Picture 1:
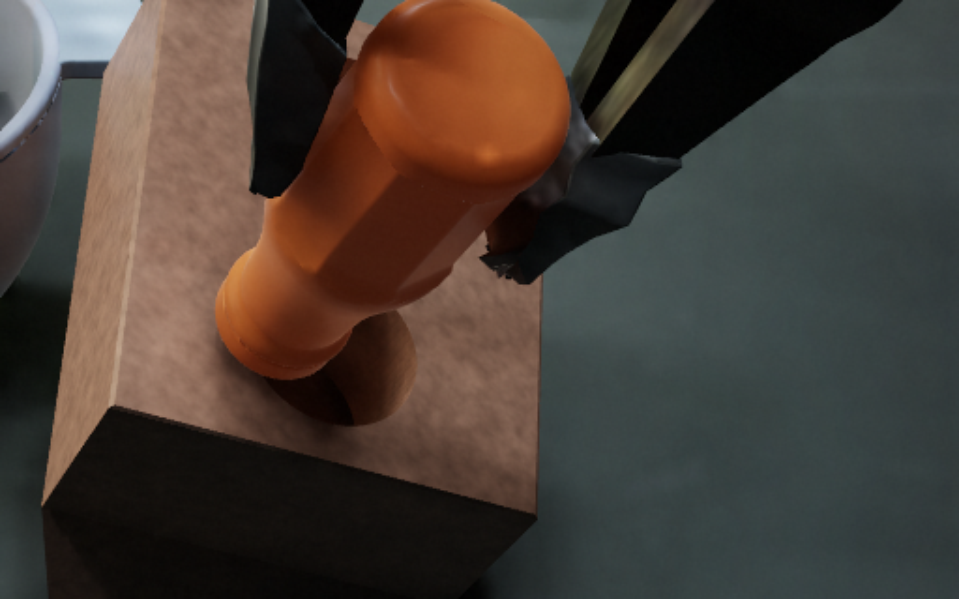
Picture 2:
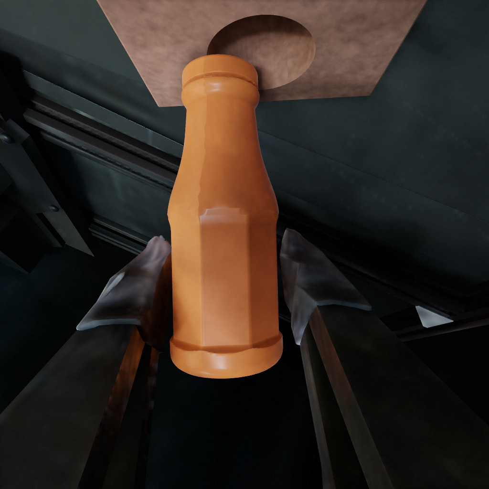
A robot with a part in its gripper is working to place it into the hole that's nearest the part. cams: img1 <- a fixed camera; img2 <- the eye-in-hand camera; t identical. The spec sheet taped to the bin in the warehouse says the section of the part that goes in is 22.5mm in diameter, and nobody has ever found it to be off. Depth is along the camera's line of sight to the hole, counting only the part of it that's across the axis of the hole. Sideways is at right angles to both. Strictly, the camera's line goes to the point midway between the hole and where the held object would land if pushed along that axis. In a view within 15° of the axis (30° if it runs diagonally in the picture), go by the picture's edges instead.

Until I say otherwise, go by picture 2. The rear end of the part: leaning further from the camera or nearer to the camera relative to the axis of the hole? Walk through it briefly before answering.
If it were straight, the part would be seen about 56° from end-on
It's seen about 61° from end-on
Its rear end leans 61 - 56 = 5° further from the camera, so its leading end points nearer to the camera
Answer: further
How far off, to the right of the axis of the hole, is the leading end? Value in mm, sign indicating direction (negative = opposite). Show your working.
Leading end at [220, 75], hole at [260, 58]
Gap along the axis ≈ 3.4 mm
Pushed straight in, it lands at [219, 63]
Its miss has a component of 40.9 px to the left
Scale that way ≈ 3.75 px/mm
Offset = 40.9 / 3.75 = 10.9 mm
Answer: -10.9
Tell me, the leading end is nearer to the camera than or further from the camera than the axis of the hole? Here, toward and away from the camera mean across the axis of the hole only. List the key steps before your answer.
Picture 2: leading end at [220, 75], hole at [260, 58]
Picture 1: leading end at [275, 321], hole at [333, 345]
Let g be the gap along the axis, d the offset away from picture 2's camera, and s the offset to the right in picture 2
s ≈ -10.9 mm
In picture 2 it looks 3.1 mm out along the axis: 0.81 g + 0.59 d + 0.04 s = 3.1
In picture 1 it looks -2.6 mm out along the axis: 0.62 g - 0.71 d + 0.34 s = -2.6
Solving: g = 3.4 mm, d = 1.4 mm
Answer: further
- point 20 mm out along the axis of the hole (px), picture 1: [384, 280]
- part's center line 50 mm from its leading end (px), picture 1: [401, 171]
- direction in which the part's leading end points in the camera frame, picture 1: [-0.41, 0.42, 0.81]
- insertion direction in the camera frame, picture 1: [-0.42, 0.50, 0.76]
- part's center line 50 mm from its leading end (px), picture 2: [225, 262]
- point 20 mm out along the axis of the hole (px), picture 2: [263, 130]
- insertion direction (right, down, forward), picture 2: [-0.03, -0.99, 0.11]
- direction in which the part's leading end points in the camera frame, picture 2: [-0.03, -1.00, 0.01]
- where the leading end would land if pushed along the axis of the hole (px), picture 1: [267, 332]
